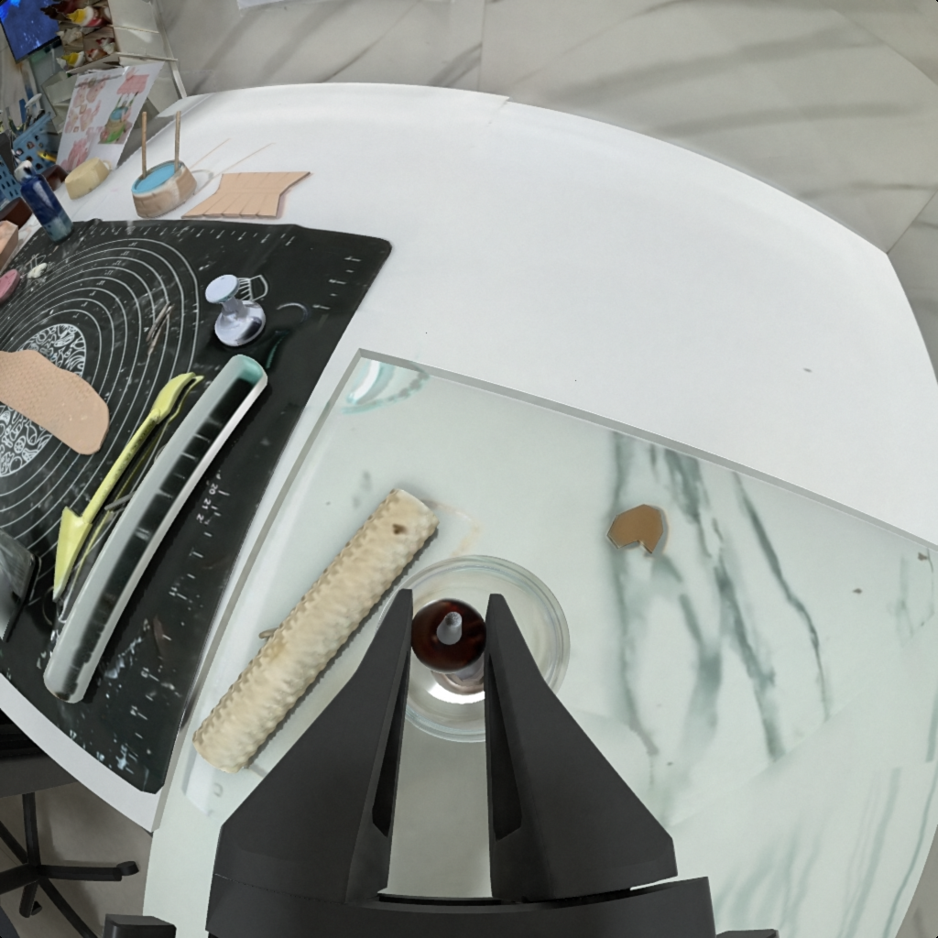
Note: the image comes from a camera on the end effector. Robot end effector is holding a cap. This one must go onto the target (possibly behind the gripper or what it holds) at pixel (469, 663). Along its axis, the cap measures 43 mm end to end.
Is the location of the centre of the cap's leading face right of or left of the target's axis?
left

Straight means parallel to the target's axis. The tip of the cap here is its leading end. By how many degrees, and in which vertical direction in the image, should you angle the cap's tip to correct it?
5° up

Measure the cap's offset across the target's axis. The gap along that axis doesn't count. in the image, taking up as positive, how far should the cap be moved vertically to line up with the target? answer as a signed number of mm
-7.3 mm

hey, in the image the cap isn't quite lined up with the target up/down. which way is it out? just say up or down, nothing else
up

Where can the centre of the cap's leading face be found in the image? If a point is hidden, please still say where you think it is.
[446, 639]

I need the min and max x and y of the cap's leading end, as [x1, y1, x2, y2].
[411, 606, 481, 673]

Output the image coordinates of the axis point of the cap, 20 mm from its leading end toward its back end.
[449, 632]

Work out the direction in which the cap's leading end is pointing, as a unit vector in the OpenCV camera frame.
[-0.08, 0.46, 0.89]

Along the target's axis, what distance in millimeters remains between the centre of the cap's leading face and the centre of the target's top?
Unclear when looking along the axis: probably 2 to 18 mm. A side view would help.

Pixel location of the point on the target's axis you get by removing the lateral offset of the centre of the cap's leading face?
[471, 664]

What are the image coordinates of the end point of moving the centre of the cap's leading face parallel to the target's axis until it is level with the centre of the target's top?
[446, 640]
